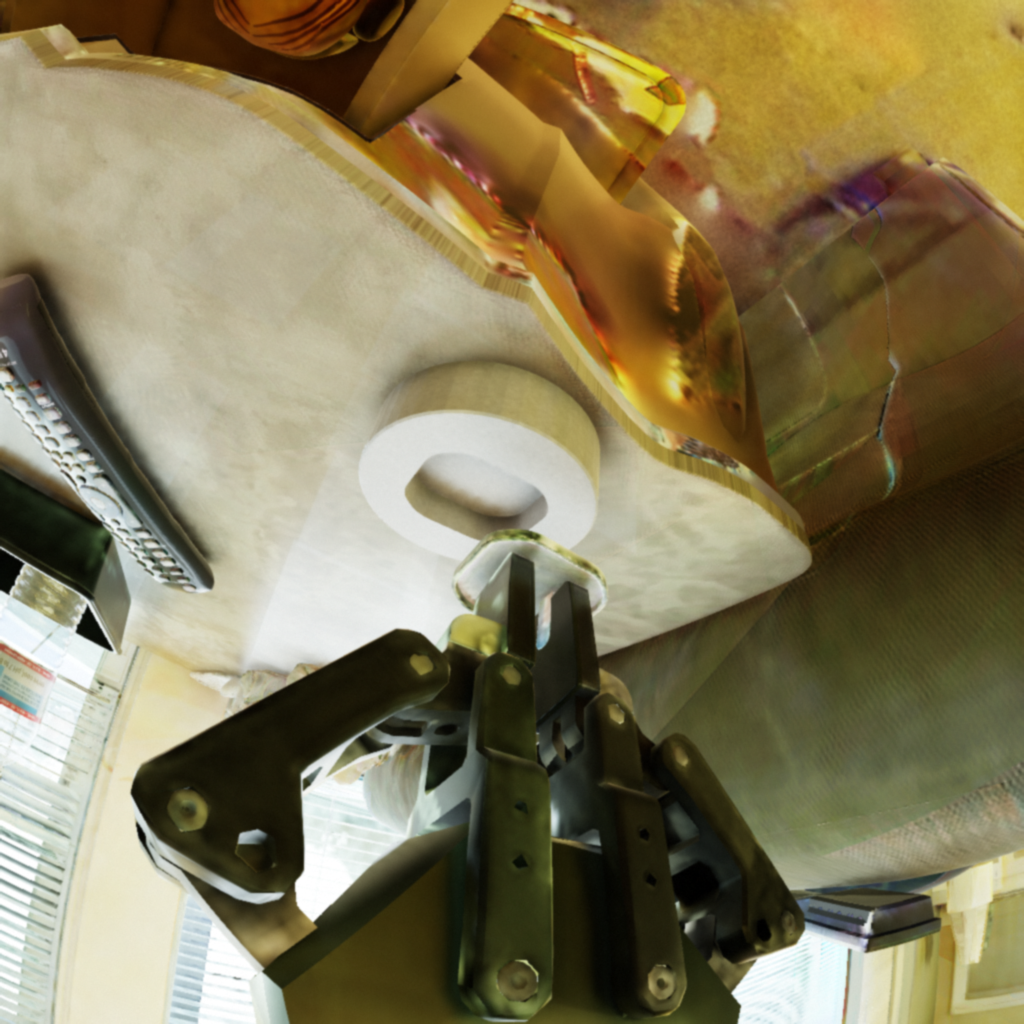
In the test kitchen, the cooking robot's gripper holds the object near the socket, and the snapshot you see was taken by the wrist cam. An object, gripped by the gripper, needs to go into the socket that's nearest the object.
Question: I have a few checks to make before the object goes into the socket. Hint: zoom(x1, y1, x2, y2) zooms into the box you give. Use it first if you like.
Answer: zoom(390, 320, 850, 780)
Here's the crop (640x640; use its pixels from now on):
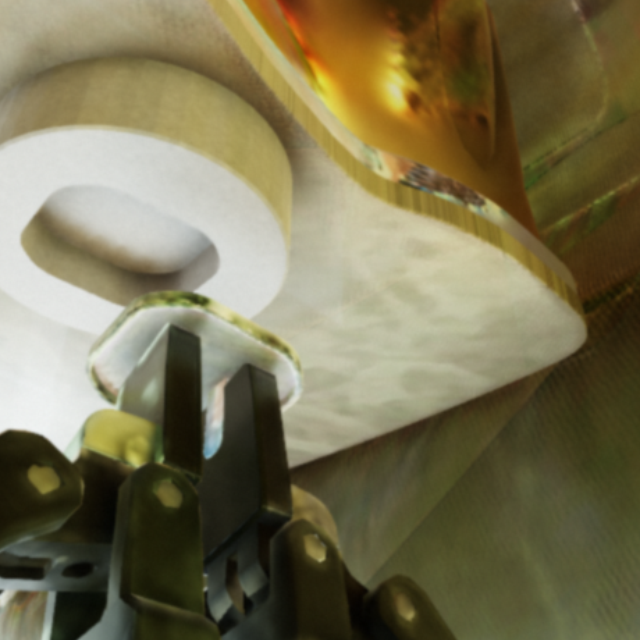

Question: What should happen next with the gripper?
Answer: Swing the object's back end 13.7 deg away from the camera, pivoting on its leading end. Shift the object 20.4 mm left and 4.4 mm away from the camera. Then guide it straight in.
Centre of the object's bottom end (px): (195, 368)
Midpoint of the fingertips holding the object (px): (195, 380)
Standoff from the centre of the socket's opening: 28.5 mm
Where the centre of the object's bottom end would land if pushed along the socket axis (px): (209, 257)
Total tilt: 13.7 deg
